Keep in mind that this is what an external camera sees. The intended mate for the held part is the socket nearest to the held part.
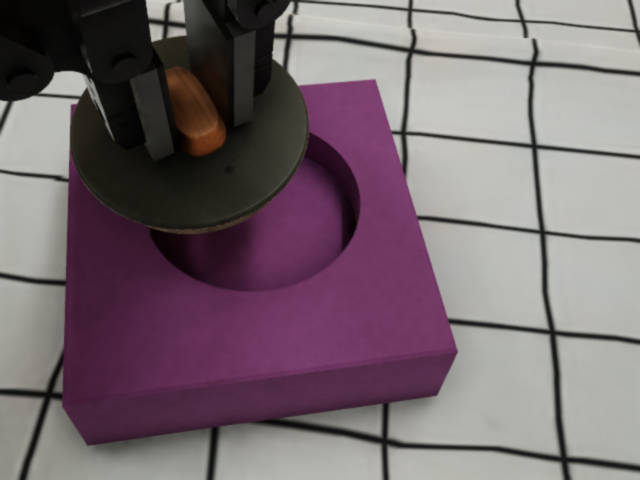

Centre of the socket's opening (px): [253, 198]
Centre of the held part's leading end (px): [195, 149]
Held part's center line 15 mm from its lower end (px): [188, 114]
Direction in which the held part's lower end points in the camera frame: [-0.03, 0.47, 0.88]
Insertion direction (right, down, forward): [-0.05, 0.56, 0.83]
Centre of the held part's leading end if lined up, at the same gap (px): [251, 161]
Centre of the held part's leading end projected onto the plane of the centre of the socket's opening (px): [201, 186]
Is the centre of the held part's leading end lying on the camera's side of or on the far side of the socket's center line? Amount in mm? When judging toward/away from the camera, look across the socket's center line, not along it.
5.6 mm to the far side
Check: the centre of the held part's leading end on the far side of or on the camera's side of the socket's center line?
Far side
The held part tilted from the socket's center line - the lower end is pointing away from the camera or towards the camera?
Away
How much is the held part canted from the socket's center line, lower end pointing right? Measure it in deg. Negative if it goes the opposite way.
2
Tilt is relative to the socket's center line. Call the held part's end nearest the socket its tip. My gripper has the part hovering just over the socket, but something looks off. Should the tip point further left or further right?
Further left.
